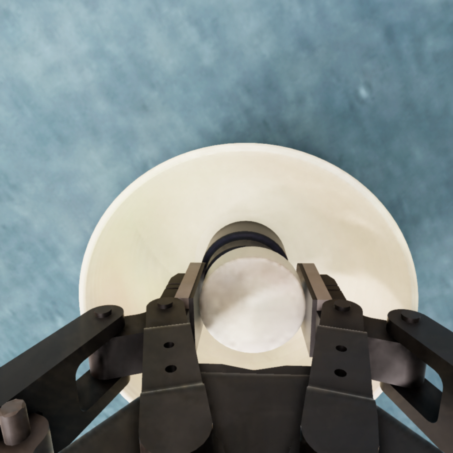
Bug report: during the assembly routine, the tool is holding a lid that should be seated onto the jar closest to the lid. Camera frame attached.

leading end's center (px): [251, 292]
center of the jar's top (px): [244, 287]
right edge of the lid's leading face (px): [301, 293]
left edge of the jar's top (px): [203, 286]
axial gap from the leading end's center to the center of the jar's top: 0.0019 m
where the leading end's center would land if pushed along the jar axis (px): [251, 290]
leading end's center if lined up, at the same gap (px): [244, 289]
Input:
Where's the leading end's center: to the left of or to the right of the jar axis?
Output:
right
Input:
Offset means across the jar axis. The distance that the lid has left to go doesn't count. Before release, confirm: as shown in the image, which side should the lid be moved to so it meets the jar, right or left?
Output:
Left
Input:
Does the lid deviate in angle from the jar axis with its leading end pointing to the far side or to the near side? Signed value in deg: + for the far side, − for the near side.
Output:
0.3
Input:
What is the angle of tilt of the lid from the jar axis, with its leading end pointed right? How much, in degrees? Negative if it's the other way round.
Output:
-0.2
